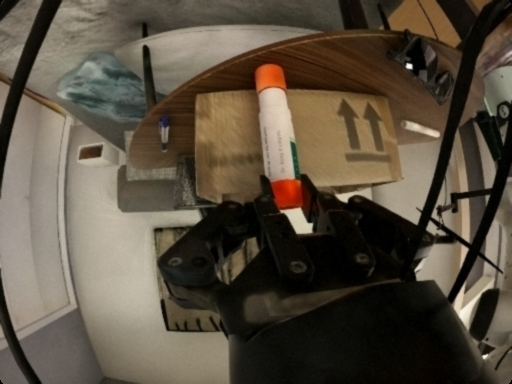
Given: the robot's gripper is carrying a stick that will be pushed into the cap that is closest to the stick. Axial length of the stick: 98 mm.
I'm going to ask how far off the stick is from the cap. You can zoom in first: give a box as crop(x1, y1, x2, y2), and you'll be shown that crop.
crop(190, 40, 340, 190)
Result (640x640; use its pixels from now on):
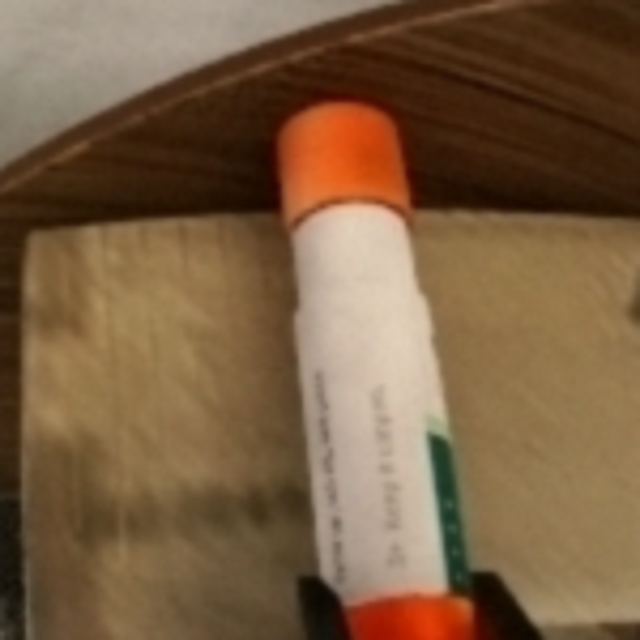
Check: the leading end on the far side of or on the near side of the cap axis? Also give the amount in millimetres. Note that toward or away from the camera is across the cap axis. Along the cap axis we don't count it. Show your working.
Leading end at [350, 236], cap at [349, 229]
Gap along the axis ≈ 1.9 mm
Pushed straight in, it lands at [349, 229]
Its miss has a component of 0.3 px to the near side
Scale that way ≈ 2.36 px/mm
Offset = 0.3 / 2.36 = 0.1 mm
Answer: Near side, 0.1 mm
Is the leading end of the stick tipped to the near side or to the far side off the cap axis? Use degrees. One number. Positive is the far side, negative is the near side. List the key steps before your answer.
If it were straight, the stick would be seen about 60° from end-on
It's seen about 55° from end-on
Its back end leans 60 - 55 = 5° to the near side, so its leading end points to the far side
Answer: 5
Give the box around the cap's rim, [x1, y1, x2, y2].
[292, 199, 407, 256]
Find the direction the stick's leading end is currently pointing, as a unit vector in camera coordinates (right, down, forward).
[-0.09, -0.98, 0.18]
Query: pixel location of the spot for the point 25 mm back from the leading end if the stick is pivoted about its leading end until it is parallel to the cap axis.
[364, 345]
